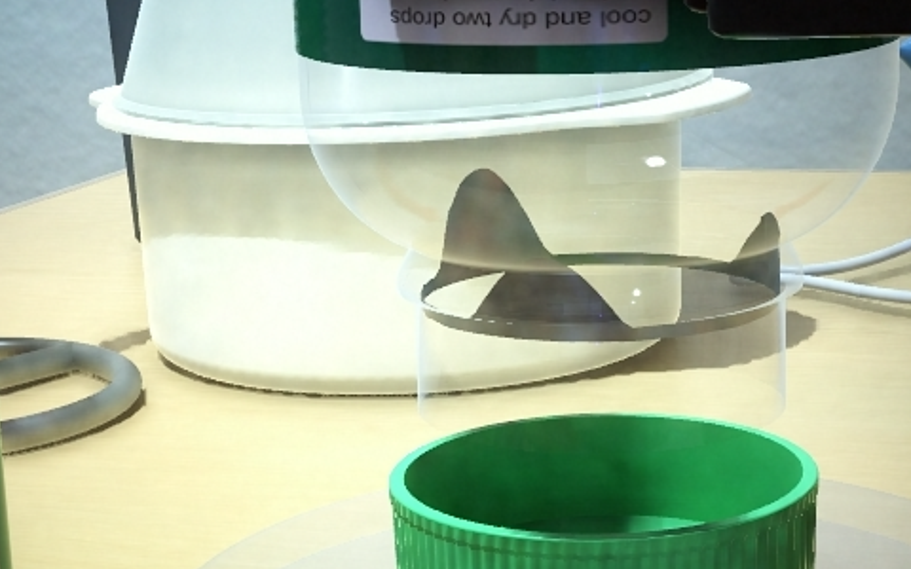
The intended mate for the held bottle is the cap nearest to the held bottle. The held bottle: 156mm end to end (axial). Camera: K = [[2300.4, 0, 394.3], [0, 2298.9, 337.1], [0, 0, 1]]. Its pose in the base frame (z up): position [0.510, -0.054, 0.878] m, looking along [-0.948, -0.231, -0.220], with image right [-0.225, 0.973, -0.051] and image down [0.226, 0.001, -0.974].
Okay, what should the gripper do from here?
It's lined up and straight, so guide it straight in.
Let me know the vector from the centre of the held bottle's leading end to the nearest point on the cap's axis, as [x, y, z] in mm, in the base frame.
[0.0, -0.2, 0.0]
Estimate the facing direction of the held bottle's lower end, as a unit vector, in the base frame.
[-0.01, -0.02, -1.00]
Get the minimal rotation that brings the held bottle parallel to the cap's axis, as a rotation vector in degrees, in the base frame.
[1, 0, 0]
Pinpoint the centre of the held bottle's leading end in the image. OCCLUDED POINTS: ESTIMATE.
[600, 403]
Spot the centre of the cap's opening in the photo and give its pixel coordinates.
[601, 473]
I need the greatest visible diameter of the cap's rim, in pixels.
401 px
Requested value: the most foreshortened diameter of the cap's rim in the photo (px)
111 px
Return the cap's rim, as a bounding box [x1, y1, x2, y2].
[403, 422, 804, 533]
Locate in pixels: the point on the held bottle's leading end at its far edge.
[599, 359]
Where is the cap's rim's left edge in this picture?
[402, 478]
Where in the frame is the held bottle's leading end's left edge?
[418, 405]
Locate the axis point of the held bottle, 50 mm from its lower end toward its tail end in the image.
[594, 41]
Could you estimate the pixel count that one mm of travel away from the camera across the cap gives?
2.0
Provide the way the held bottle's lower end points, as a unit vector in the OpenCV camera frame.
[0.04, 0.97, 0.23]
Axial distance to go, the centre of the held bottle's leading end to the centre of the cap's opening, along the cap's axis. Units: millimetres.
10.1 mm
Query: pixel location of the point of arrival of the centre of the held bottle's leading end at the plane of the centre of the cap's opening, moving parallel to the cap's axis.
[602, 473]
